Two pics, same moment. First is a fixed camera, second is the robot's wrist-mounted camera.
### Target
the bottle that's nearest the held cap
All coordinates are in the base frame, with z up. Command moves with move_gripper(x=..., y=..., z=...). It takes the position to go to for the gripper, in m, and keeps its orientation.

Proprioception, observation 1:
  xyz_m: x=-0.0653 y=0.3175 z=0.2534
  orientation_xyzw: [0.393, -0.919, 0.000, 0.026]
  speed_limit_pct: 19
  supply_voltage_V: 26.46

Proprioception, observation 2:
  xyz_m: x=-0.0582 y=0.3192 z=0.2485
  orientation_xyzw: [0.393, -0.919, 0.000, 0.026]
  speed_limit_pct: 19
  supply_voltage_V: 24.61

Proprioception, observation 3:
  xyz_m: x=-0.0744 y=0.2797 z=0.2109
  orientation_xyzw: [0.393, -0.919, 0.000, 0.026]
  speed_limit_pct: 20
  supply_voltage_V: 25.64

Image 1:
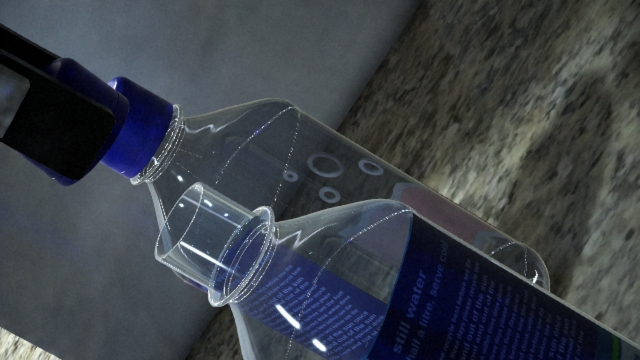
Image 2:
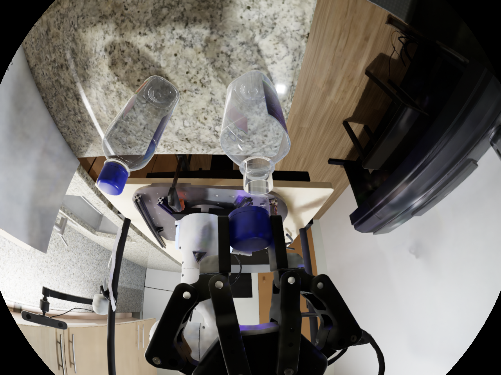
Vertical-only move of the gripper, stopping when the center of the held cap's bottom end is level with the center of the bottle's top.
move_gripper(x=-0.0744, y=0.2797, z=0.1804)

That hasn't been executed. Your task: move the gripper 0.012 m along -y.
move_gripper(x=-0.0744, y=0.2677, z=0.2109)
